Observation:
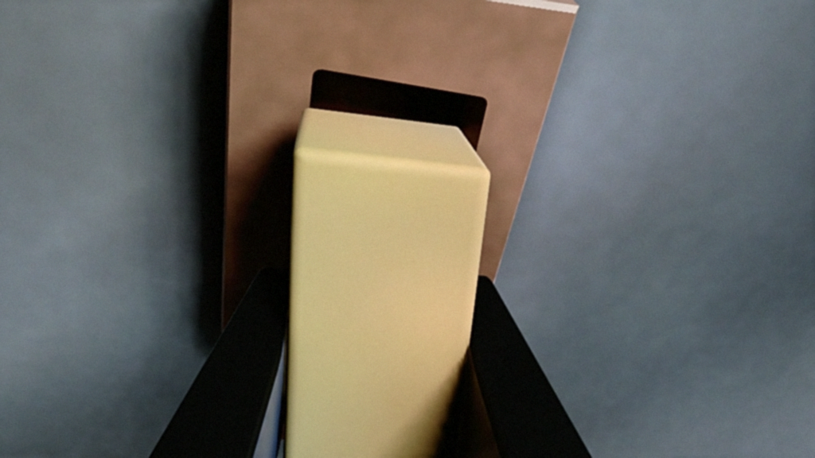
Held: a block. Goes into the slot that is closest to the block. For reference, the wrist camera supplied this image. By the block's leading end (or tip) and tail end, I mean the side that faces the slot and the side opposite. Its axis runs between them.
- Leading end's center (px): (370, 305)
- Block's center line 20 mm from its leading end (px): (377, 380)
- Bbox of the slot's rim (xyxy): [284, 69, 482, 392]
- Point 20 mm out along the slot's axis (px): (383, 342)
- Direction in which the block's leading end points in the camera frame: [-0.10, -0.37, 0.92]
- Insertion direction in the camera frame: [-0.10, -0.57, 0.82]
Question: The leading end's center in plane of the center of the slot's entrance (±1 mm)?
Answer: No
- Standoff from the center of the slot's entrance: 11.9 mm
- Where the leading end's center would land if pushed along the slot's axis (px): (366, 258)
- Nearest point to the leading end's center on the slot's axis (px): (380, 305)
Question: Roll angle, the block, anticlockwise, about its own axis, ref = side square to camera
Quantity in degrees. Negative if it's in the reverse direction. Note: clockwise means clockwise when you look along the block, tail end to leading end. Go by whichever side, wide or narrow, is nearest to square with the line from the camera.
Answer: -9
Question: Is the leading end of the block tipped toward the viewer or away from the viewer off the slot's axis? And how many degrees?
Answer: Away, 13 degrees
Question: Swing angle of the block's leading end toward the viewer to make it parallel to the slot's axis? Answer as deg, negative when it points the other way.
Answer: 13
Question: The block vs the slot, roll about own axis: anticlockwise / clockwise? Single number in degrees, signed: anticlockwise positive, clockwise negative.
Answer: 3
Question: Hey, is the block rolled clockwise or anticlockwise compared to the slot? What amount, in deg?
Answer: Anticlockwise, 3 degrees
